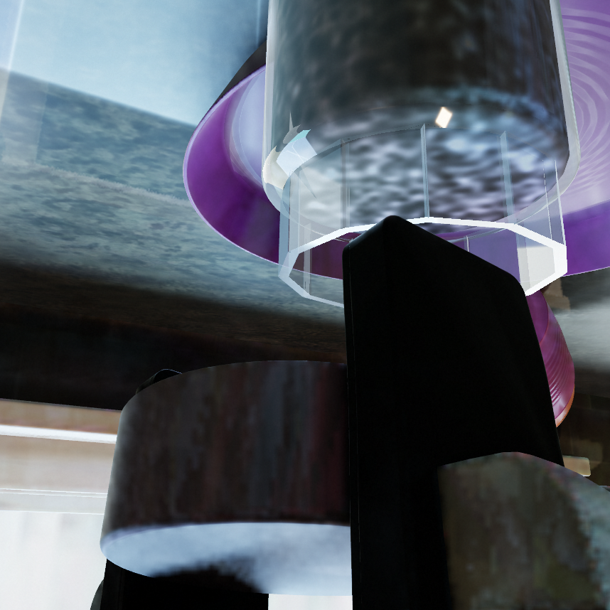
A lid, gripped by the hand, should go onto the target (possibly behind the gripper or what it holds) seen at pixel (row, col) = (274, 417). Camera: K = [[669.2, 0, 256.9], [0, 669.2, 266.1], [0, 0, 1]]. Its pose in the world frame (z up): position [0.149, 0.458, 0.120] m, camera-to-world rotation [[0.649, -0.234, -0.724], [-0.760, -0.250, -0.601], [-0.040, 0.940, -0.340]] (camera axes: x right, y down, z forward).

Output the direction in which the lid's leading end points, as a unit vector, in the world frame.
[-0.18, -0.16, -0.97]
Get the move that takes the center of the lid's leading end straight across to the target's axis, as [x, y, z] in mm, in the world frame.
[10.9, -11.2, 0.0]
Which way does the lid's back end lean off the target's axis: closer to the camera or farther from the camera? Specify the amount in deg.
Closer, 14°
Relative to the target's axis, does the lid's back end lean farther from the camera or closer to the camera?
Closer
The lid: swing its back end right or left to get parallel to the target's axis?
Left
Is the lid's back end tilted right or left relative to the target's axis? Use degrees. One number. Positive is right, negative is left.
2
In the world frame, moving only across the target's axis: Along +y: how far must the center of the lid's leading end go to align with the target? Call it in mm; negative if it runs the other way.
-11.2
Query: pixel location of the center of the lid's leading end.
(295, 435)
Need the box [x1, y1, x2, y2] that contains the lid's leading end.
[120, 359, 475, 485]
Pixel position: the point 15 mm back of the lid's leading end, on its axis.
(294, 567)
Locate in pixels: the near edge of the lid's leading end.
(275, 359)
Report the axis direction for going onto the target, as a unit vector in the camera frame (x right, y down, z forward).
[0.04, -0.94, 0.34]
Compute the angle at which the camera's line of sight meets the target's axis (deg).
71°
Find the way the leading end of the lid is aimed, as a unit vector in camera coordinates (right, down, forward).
[0.04, -0.83, 0.55]
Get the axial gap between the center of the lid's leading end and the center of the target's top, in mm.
21.3 mm
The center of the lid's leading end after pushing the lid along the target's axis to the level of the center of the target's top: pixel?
(298, 272)
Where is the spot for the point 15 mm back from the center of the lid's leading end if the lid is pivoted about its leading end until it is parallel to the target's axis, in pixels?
(292, 569)
